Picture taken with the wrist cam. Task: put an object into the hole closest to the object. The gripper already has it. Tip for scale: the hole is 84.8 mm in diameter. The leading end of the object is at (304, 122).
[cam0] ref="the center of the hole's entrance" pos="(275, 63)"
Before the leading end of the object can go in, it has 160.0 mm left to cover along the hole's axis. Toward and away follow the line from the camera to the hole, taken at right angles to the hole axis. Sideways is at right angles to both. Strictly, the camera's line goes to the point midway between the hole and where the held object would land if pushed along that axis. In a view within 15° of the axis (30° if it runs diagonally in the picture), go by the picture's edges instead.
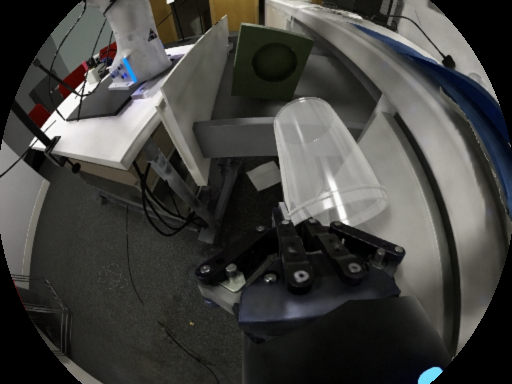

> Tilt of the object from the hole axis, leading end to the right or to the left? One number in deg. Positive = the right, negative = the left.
0

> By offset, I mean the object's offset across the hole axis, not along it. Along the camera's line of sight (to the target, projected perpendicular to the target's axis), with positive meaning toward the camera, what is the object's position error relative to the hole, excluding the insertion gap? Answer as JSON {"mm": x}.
{"mm": -17.4}

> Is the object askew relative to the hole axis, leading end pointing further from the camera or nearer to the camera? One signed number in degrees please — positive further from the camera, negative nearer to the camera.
0

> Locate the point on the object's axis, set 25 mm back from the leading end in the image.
(310, 136)

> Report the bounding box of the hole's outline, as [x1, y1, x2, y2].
[251, 42, 297, 82]

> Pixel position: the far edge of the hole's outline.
(284, 79)

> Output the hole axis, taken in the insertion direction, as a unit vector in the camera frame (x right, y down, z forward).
[-0.11, -0.88, 0.45]

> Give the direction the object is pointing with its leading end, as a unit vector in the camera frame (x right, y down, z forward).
[-0.11, -0.88, 0.46]

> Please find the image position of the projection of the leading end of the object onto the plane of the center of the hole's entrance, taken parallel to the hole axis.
(279, 70)

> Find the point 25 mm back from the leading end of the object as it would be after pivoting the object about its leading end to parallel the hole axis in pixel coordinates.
(310, 136)
